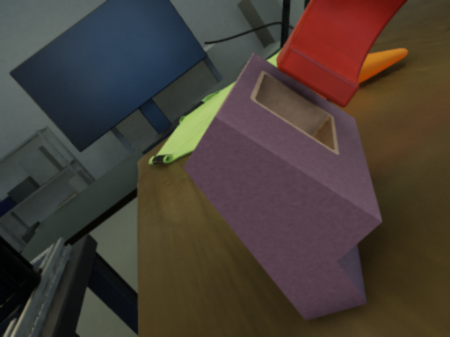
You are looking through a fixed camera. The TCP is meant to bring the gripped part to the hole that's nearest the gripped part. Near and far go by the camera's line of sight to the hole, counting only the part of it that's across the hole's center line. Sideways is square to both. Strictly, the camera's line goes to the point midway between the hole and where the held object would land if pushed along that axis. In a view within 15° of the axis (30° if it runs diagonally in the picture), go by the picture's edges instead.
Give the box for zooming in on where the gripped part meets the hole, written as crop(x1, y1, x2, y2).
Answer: crop(170, 0, 400, 230)
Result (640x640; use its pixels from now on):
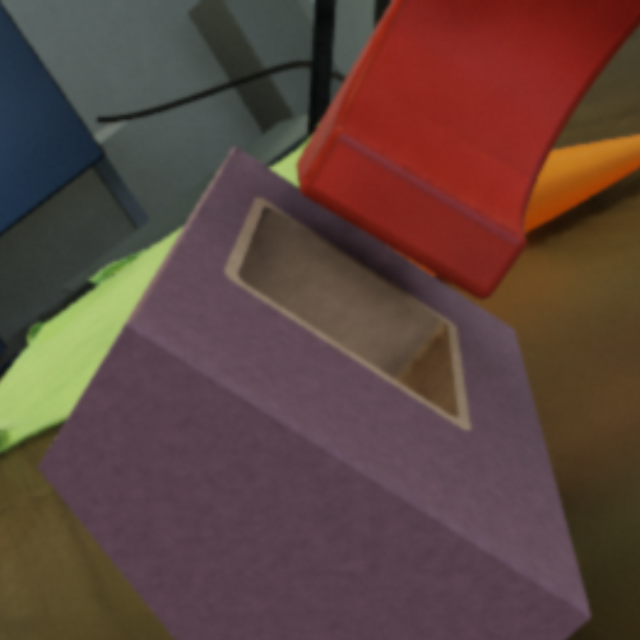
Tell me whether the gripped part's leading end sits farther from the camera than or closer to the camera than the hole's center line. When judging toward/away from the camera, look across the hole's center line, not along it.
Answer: farther
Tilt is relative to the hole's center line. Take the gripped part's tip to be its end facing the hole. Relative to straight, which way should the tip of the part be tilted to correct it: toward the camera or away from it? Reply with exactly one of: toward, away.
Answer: away
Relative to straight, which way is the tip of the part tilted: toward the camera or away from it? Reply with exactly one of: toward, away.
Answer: toward
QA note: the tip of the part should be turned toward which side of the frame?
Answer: Left
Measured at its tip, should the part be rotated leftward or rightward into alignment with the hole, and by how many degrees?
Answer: Leftward, 4°
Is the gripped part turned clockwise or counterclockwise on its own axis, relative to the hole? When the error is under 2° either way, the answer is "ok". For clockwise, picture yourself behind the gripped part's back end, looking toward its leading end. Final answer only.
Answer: ok
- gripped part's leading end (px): (382, 231)
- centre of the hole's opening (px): (353, 302)
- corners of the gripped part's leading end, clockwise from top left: (292, 167), (452, 262), (487, 306), (295, 192)
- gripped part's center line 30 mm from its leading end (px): (507, 34)
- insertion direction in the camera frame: [-0.49, 0.70, 0.52]
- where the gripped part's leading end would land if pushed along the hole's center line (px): (350, 274)
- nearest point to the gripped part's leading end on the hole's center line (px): (387, 257)
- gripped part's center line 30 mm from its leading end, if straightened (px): (521, 42)
